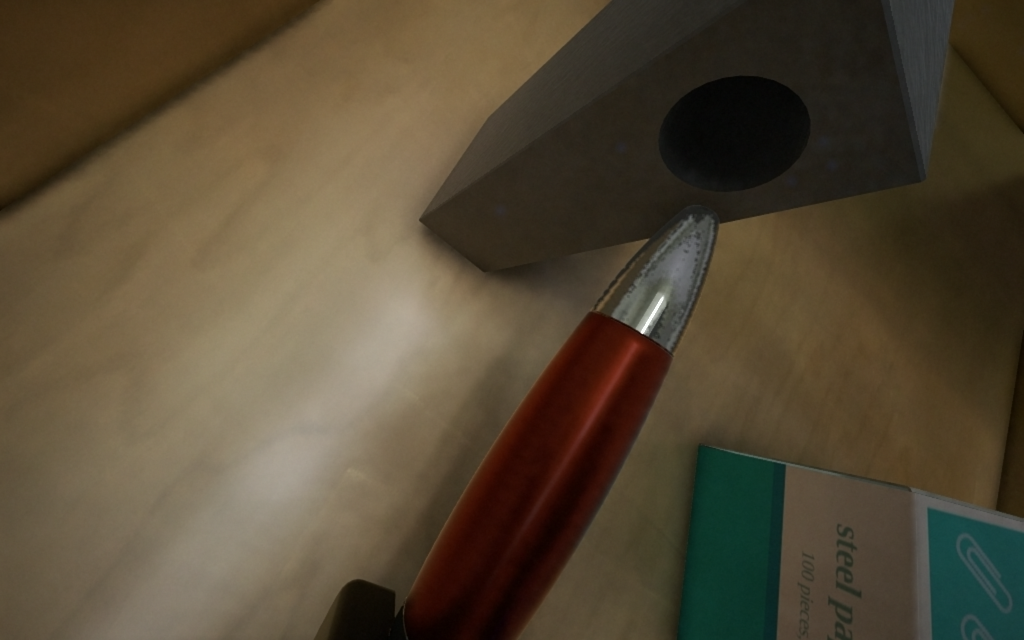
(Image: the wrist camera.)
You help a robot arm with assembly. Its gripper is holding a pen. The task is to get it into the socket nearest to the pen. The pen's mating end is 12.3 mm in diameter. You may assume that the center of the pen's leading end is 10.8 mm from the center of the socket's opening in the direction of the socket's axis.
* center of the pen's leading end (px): (703, 213)
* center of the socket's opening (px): (725, 142)
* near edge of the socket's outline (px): (751, 75)
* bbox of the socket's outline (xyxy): [658, 76, 810, 191]
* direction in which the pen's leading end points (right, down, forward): [0.52, -0.85, -0.02]
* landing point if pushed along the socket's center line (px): (730, 142)
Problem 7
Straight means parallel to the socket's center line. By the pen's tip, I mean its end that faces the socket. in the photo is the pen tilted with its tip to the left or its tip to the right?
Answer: right
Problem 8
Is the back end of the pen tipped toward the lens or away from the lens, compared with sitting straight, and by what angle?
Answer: Away from the lens, 15.1°
